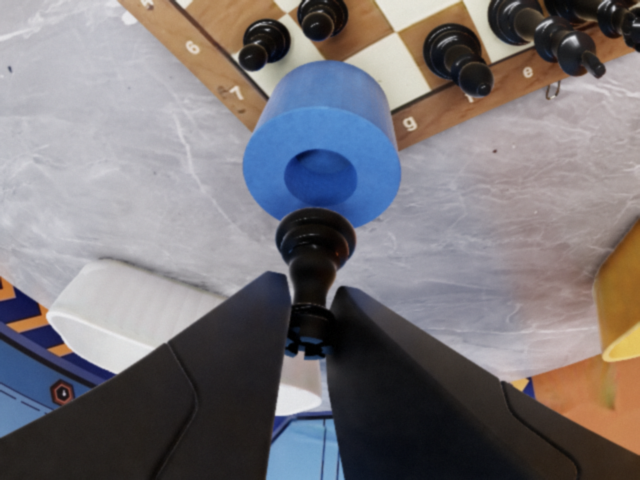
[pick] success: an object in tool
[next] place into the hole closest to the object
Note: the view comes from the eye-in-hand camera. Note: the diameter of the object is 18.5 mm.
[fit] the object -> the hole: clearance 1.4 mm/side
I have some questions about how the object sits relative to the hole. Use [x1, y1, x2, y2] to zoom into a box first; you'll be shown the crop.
[130, 50, 490, 410]
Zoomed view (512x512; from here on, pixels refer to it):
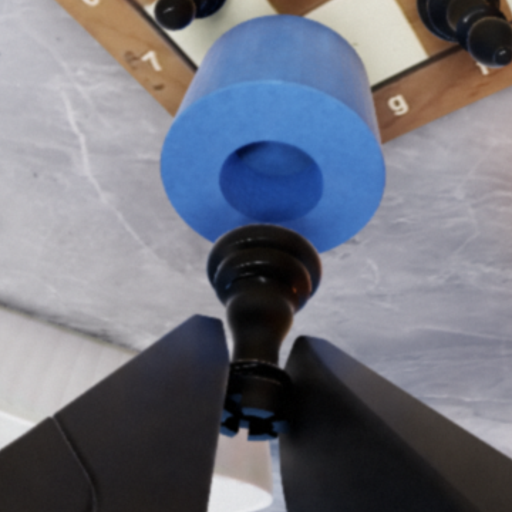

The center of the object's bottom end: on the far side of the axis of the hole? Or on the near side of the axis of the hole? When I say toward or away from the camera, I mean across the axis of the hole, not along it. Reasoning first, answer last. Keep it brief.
Leading end at (264, 263), hole at (271, 184)
Gap along the axis ≈ 24.3 mm
Pushed straight in, it lands at (275, 172)
Its miss has a component of 12.9 px to the near side
Scale that way ≈ 3.88 px/mm
Offset = 12.9 / 3.88 = 3.3 mm
So: Near side

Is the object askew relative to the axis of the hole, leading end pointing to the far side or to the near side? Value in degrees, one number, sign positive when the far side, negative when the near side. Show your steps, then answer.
Leading end at (264, 263)
20 mm back along its center line: (254, 370)
If it were straight, that would be at (251, 373)
The difference has a component of 3.1 px to the near side
At about 3.41 px/mm, that's 3.1 / 3.41 = 0.9 mm
Its back end leans asin(0.9 / 20) = 3° that way, so its leading end points to the far side
So: 3
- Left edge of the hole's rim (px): (218, 178)
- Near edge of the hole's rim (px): (276, 141)
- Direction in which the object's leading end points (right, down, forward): [0.07, -0.73, 0.68]
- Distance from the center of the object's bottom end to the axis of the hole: 3.4 mm
